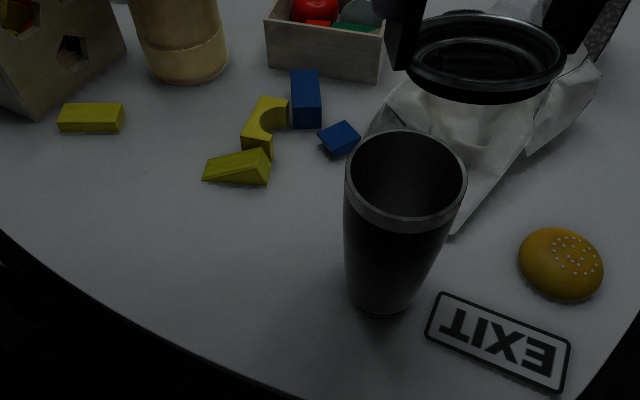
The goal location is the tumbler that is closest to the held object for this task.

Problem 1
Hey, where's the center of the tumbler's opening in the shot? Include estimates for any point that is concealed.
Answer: (406, 171)
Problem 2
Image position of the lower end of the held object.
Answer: (475, 69)
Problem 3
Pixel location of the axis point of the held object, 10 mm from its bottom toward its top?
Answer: (479, 48)
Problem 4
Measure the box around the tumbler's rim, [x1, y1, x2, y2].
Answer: [350, 131, 462, 217]
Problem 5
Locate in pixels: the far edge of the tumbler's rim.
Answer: (417, 133)
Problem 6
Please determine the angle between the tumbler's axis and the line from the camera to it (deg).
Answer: 41 degrees
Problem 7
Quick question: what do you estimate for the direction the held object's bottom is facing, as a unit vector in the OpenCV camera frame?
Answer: [0.04, 0.74, 0.67]
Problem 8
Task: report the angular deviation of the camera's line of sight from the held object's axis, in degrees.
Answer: 64 degrees
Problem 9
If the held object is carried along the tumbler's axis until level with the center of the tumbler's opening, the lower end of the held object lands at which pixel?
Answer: (441, 174)
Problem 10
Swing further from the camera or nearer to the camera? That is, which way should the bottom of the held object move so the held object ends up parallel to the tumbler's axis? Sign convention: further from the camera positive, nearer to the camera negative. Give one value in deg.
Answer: 10
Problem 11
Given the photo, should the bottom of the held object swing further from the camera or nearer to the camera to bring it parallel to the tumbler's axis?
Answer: Further
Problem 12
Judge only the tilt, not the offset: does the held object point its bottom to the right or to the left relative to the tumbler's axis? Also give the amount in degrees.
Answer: Right, 6 degrees
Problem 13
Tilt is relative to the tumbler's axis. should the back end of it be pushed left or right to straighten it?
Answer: right
